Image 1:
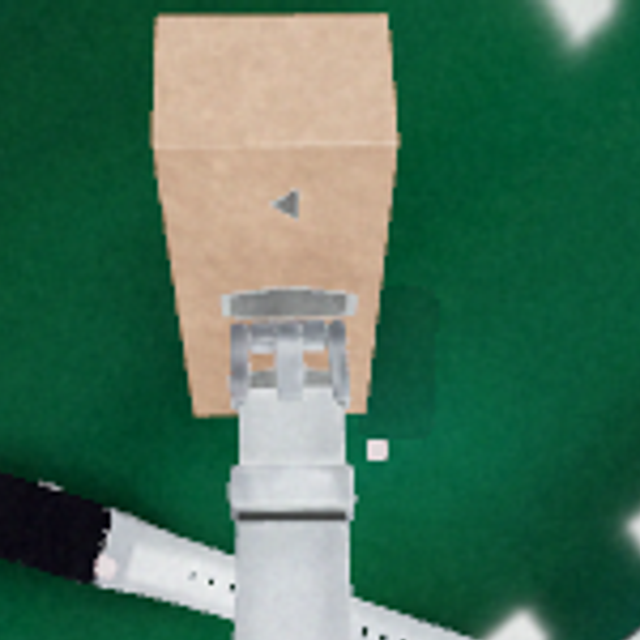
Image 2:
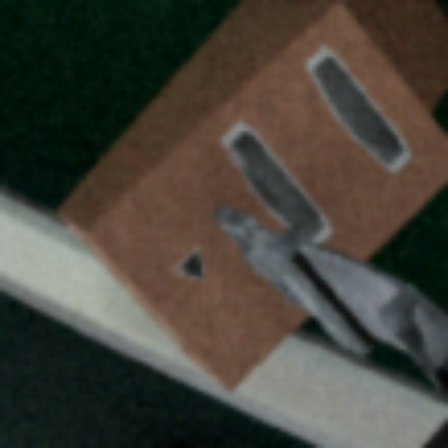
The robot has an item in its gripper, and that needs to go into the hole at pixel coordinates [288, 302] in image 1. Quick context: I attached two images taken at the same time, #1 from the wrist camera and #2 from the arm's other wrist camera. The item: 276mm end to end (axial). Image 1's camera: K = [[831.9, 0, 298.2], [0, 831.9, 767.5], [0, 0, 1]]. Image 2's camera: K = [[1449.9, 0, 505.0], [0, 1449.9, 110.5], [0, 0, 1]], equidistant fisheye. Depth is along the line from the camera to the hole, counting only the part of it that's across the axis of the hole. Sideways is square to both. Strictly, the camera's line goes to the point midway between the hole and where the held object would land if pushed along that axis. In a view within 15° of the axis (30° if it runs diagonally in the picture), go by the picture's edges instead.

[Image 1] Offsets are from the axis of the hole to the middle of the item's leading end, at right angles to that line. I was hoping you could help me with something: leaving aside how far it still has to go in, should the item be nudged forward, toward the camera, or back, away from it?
back
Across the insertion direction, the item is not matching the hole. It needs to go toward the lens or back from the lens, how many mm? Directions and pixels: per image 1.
Back from the lens, 13.7 mm.
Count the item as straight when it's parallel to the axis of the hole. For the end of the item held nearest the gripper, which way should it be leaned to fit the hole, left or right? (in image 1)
right
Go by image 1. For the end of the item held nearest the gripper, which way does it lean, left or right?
left
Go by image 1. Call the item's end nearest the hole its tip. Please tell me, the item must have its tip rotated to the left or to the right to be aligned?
To the left.
